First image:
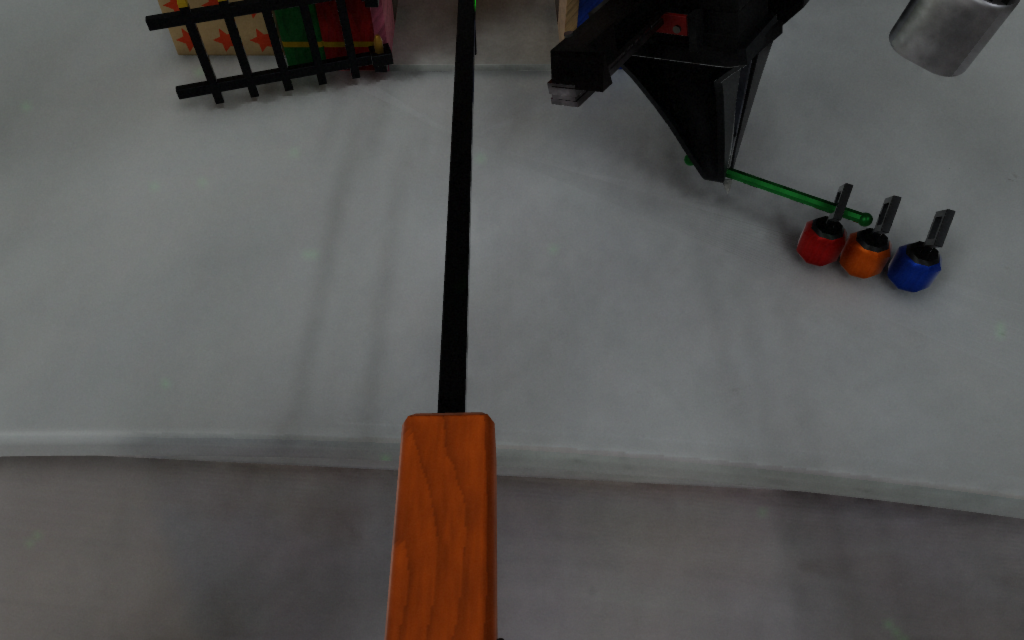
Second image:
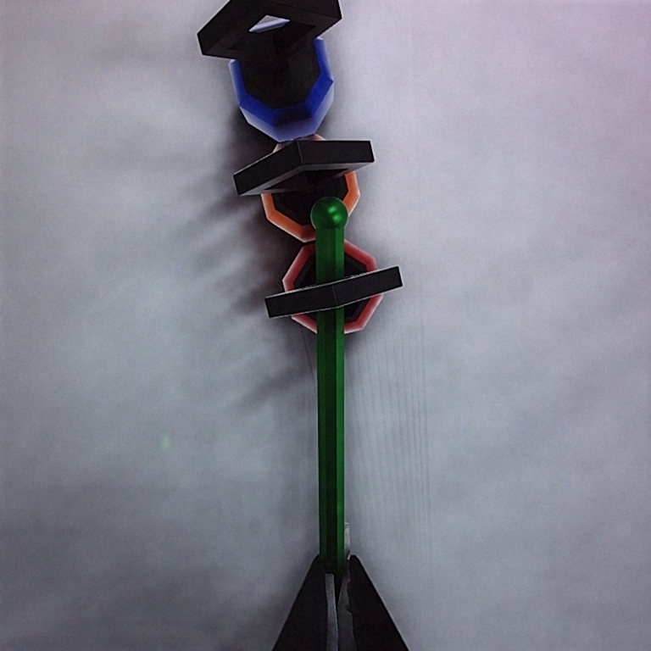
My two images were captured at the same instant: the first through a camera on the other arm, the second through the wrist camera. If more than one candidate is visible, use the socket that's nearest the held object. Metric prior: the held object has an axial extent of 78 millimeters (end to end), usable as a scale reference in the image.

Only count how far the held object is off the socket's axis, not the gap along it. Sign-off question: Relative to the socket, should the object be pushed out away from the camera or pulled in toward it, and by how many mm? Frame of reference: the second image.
In toward the camera, 2.8 mm
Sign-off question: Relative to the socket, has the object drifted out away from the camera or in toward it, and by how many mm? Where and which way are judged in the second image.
Out away from the camera, 2.8 mm
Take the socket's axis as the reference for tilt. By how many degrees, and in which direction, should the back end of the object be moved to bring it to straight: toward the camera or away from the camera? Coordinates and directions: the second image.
5°, toward the camera
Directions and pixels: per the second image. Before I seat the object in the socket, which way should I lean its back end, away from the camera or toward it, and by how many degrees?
Toward the camera, by 5 degrees.
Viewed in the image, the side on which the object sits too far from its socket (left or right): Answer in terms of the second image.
Right
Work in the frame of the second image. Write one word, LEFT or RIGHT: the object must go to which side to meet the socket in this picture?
LEFT
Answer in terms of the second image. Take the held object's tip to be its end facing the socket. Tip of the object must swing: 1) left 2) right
1
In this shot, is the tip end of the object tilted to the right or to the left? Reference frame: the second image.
It's tilted to the right.
